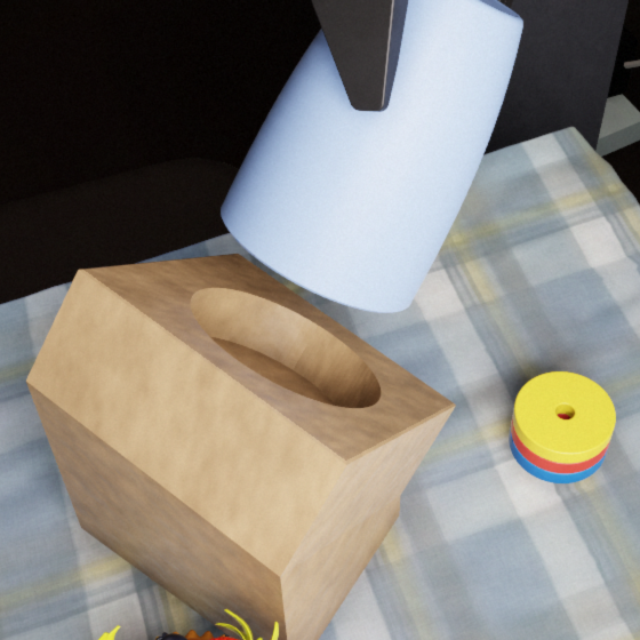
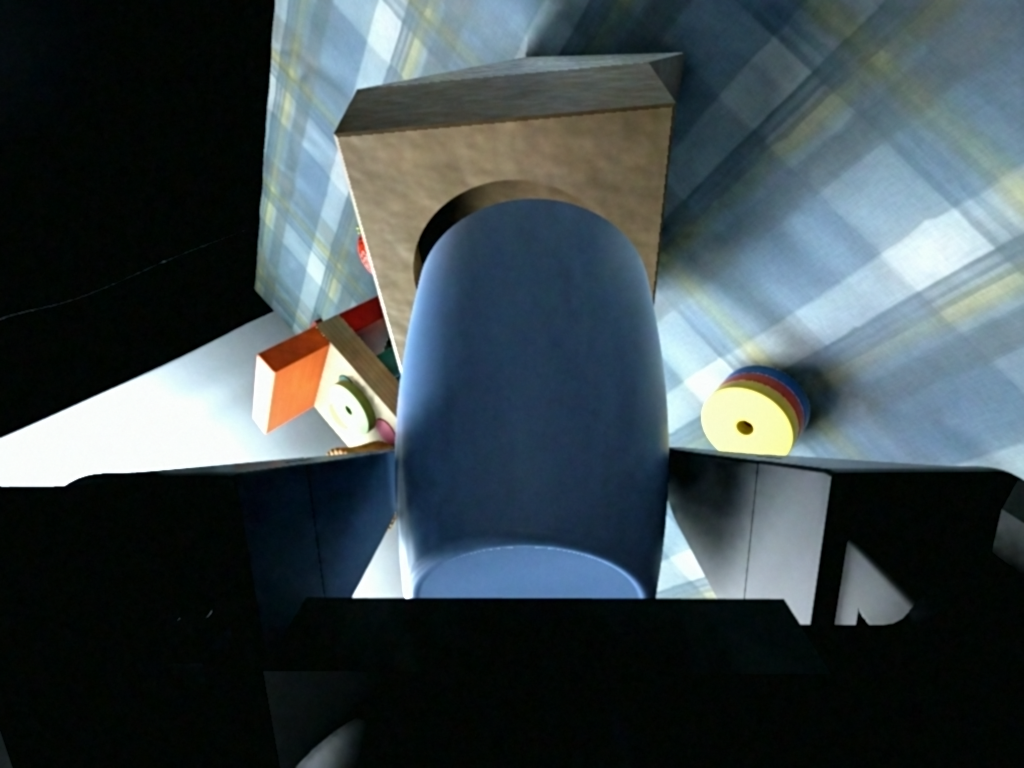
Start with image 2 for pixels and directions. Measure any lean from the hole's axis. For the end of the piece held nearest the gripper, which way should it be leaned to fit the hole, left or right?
right
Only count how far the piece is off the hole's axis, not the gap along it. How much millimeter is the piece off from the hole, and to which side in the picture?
6 mm to the right
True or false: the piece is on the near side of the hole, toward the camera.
True
